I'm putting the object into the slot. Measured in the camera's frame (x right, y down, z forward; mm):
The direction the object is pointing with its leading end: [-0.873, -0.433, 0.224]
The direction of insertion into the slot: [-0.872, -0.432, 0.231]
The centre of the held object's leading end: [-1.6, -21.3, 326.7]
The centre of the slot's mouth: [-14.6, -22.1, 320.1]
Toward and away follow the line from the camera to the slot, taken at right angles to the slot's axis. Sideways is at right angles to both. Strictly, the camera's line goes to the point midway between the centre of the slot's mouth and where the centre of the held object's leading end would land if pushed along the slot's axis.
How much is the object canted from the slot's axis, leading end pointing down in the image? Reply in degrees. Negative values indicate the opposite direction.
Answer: 0
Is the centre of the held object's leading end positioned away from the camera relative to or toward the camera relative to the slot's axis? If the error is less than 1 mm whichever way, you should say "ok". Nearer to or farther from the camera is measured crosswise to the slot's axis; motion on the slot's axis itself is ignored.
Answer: away
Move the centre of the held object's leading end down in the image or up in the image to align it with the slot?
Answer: down
